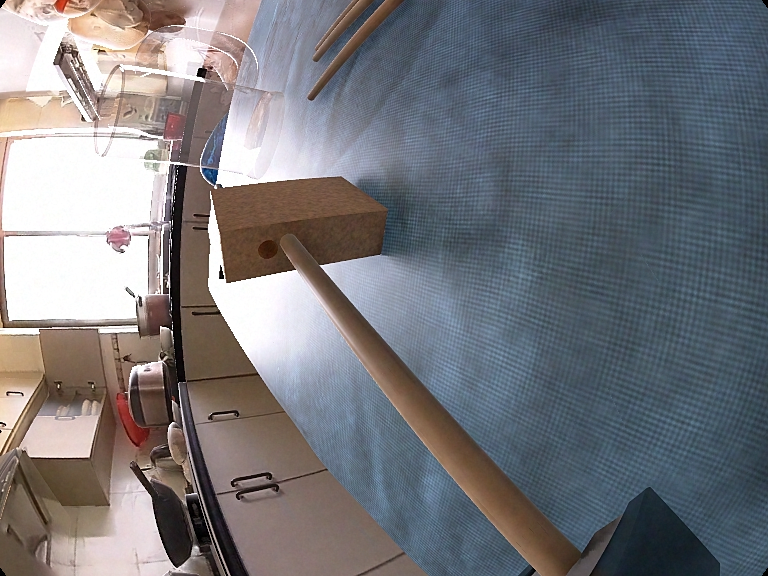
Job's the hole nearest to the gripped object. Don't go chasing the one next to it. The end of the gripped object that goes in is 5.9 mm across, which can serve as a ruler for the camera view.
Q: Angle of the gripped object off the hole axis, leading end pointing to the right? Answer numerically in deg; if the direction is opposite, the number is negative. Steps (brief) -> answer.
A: Leading end at (287, 240)
50 mm back along its center line: (379, 359)
If it were straight, that would be at (368, 361)
The difference has a component of 11.2 px to the right
At about 5.3 px/mm, that's 11.2 / 5.3 = 2.1 mm
Its back end leans asin(2.1 / 50) = 2° that way, so its leading end points to the left
Final answer: -2
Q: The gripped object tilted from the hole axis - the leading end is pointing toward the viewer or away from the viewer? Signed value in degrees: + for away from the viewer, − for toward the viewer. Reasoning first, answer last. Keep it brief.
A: Leading end at (287, 240)
50 mm back along its center line: (379, 359)
If it were straight, that would be at (368, 361)
The difference has a component of 5.1 px away from the viewer
At about 2.89 px/mm, that's 5.1 / 2.89 = 1.8 mm
Its back end leans asin(1.8 / 50) = 2° that way, so its leading end points toward the viewer
Final answer: -2
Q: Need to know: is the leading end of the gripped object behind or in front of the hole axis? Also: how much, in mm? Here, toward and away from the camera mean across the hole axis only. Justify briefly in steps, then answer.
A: Leading end at (287, 240), hole at (268, 249)
Gap along the axis ≈ 6.6 mm
Pushed straight in, it lands at (281, 231)
Its miss has a component of 9.0 px toward the viewer
Scale that way ≈ 2.73 px/mm
Offset = 9.0 / 2.73 = 3.3 mm
Final answer: 3.3 mm in front
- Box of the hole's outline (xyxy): [258, 240, 278, 258]
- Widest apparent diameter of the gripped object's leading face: 17 px
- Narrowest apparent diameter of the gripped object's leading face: 14 px
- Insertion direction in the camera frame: [-0.51, -0.55, 0.66]
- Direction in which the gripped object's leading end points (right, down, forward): [-0.55, -0.55, 0.63]
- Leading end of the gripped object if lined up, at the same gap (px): (273, 259)
